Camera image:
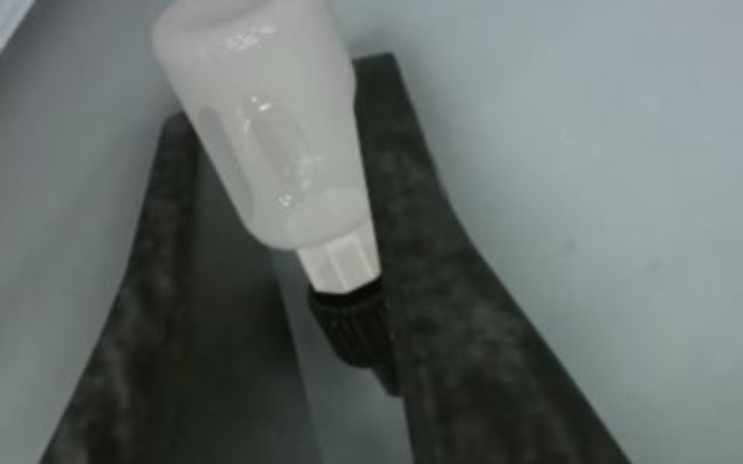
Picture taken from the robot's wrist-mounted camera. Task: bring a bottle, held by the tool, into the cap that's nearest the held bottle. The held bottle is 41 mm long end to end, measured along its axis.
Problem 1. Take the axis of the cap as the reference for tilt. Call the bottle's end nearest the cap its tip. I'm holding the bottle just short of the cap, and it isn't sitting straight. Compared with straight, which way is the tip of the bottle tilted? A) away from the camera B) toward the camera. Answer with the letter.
A
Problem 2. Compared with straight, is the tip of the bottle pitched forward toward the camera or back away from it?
The tip is pitched back away from the camera.
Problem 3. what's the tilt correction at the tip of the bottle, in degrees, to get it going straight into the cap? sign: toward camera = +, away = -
+3°
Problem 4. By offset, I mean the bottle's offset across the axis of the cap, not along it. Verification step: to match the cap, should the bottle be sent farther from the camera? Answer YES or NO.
YES
